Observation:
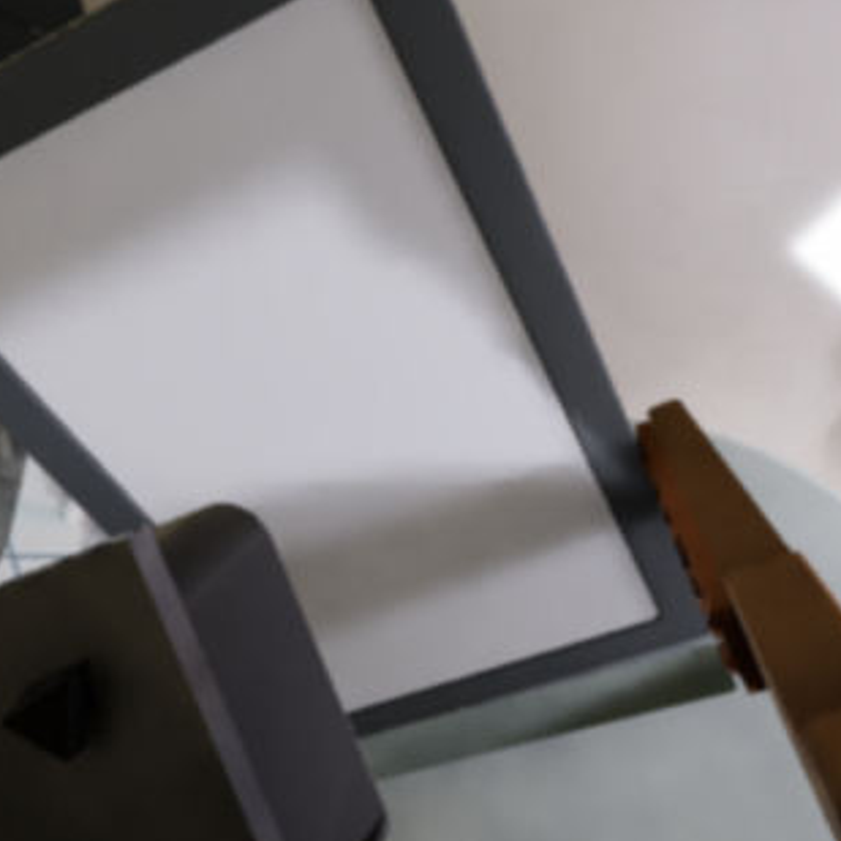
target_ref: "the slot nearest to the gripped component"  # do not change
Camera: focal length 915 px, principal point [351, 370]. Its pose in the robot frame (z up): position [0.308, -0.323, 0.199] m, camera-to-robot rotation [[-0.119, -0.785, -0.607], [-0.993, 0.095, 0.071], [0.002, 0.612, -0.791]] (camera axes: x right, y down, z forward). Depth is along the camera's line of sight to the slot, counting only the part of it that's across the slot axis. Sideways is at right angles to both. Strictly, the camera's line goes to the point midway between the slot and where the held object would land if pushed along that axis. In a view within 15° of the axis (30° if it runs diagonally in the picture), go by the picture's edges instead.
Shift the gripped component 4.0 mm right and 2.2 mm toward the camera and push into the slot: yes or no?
No. That move goes the wrong way. Shift the gripped component 4.0 mm left and 2.2 mm toward the camera. Then guide it straight in.
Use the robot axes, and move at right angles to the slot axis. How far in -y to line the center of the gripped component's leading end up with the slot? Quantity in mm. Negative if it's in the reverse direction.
-2.6
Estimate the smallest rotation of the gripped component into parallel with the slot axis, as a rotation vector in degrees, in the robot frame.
[0, 0, 0]
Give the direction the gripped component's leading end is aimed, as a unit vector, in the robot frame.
[-0.94, -0.34, 0.00]
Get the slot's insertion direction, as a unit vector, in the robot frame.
[-0.94, -0.34, 0.00]
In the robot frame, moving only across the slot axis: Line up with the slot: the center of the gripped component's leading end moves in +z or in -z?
+z
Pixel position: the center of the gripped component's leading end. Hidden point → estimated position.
[503, 688]
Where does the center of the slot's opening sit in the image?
[498, 725]
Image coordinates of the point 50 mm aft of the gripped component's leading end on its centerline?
[364, 486]
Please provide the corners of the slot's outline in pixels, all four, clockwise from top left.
[298, 753], [719, 641], [737, 690], [296, 801]
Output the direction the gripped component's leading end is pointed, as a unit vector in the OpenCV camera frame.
[0.45, 0.71, 0.54]
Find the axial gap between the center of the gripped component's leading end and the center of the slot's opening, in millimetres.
3.5 mm
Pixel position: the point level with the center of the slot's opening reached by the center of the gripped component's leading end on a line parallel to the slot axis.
[511, 699]
